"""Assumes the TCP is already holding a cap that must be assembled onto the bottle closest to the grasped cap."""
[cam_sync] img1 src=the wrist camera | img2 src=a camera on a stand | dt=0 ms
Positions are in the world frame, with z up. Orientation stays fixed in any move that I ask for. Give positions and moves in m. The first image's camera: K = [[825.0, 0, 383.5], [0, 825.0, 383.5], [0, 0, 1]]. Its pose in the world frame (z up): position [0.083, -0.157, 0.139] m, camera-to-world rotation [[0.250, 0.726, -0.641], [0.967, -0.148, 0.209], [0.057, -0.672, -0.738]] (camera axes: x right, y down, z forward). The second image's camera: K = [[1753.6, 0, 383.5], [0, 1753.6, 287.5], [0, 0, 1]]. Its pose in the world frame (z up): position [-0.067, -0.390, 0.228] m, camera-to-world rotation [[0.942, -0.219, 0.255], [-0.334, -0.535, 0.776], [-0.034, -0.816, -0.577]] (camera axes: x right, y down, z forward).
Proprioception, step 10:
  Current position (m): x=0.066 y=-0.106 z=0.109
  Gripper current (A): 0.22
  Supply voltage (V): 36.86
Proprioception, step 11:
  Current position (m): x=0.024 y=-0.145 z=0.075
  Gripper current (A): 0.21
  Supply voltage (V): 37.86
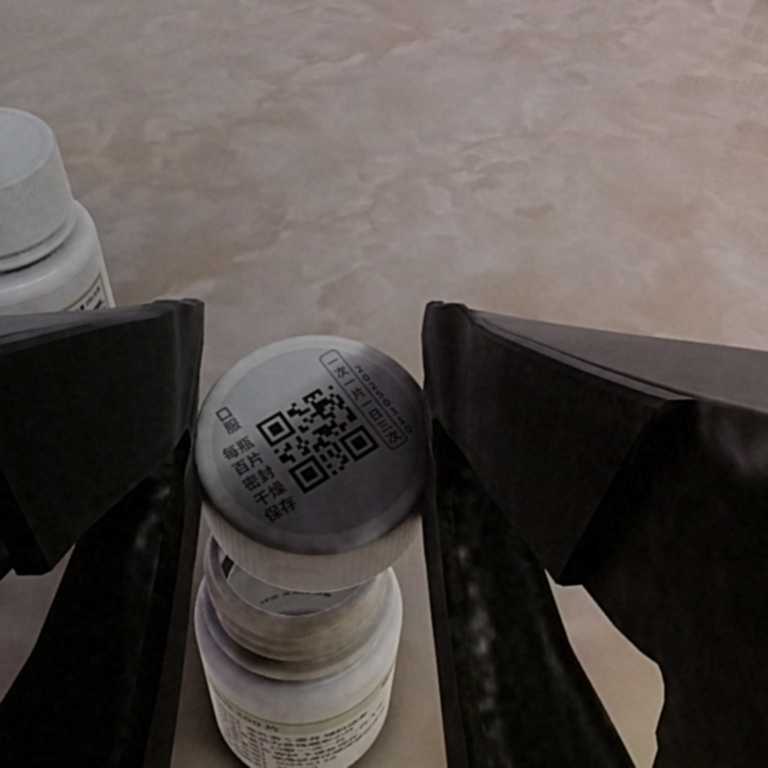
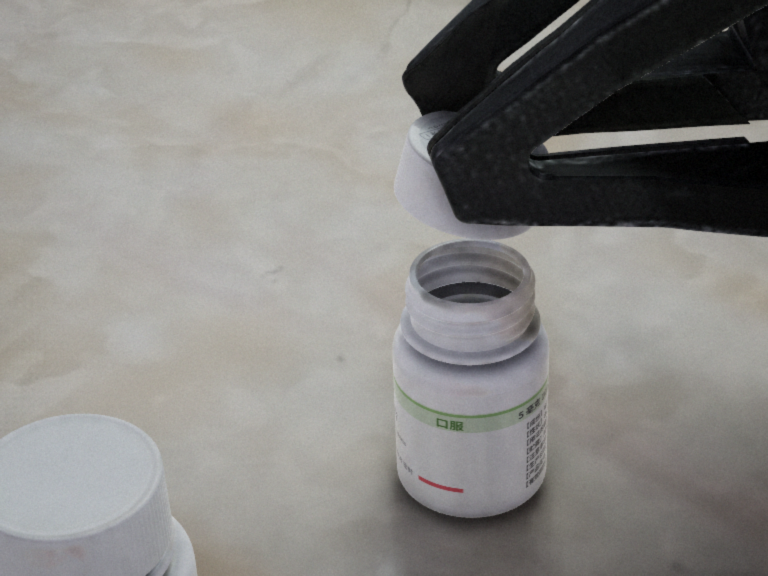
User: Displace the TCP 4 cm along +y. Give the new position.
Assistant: x=0.024 y=-0.105 z=0.075
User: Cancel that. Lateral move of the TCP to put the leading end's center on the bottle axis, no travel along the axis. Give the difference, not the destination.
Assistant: x=0.000 y=-0.003 z=0.000
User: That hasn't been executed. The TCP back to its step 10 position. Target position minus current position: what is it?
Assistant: x=0.042 y=0.039 z=0.034
